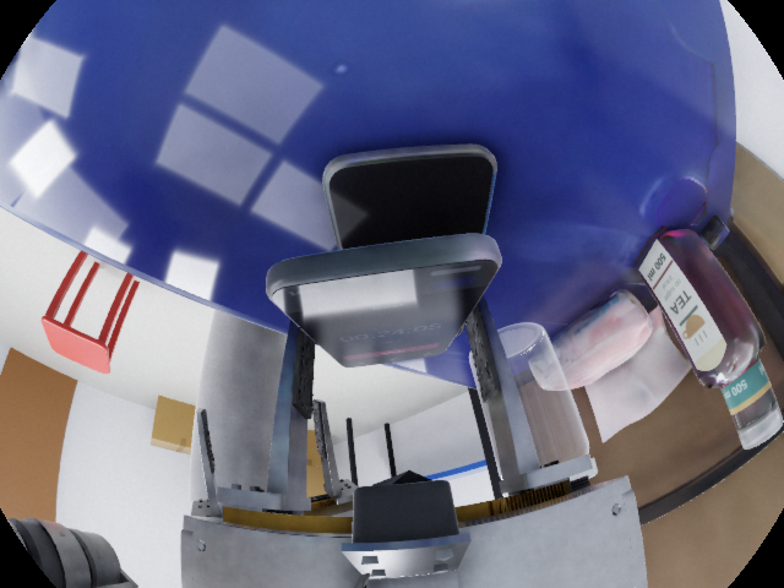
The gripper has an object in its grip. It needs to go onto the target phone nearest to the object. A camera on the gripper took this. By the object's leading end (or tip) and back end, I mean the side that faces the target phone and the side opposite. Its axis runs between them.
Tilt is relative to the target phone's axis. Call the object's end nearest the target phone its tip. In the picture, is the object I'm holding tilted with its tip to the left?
No
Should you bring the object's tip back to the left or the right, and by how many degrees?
The left, 2°
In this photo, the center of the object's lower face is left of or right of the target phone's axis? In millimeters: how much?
Left, 18.4 mm
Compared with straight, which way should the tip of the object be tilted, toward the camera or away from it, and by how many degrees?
Away from the camera, 16°
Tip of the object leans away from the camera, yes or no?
No
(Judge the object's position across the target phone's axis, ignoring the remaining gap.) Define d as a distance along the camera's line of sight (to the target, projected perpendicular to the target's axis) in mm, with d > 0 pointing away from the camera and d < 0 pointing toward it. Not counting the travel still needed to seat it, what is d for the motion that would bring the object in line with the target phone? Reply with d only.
6.8
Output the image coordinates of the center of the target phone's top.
(414, 279)
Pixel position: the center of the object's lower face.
(388, 319)
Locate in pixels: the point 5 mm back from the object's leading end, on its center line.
(390, 328)
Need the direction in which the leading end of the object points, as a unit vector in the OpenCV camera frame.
[-0.14, -0.91, 0.38]
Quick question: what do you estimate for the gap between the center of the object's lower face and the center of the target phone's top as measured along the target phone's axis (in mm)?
29.1 mm
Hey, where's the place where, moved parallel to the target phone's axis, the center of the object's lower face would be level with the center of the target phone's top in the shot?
(382, 278)
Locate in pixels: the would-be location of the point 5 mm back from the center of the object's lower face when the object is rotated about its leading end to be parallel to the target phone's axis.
(390, 327)
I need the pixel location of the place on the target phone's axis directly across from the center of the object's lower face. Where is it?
(424, 319)
